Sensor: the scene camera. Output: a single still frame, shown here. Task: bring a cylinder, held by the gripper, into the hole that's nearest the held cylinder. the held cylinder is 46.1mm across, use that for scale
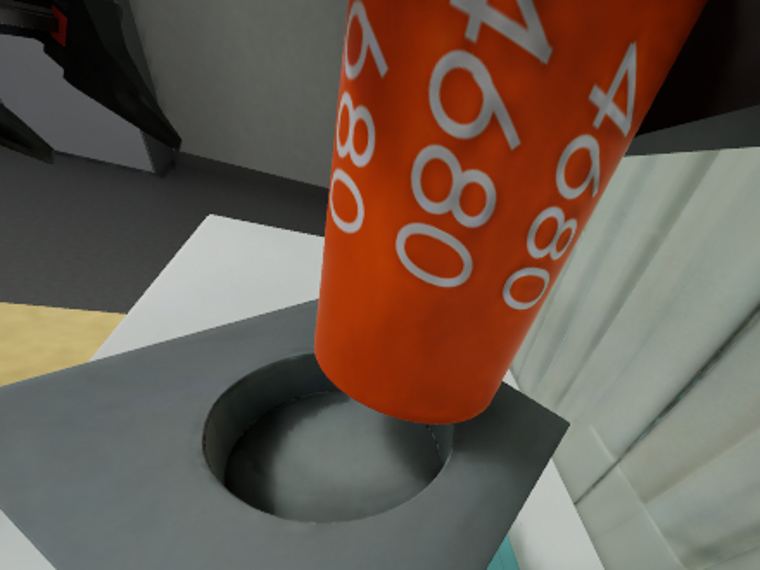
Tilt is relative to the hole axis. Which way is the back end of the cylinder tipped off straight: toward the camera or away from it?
The back end is tipped away from the camera.

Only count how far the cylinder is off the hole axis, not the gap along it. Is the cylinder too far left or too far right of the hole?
right

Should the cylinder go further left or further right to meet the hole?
left

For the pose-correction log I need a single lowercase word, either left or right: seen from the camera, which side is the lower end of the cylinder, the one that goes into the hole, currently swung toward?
left

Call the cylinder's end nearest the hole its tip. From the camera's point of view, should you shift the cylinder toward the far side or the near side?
The near side

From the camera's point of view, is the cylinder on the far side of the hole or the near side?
The far side
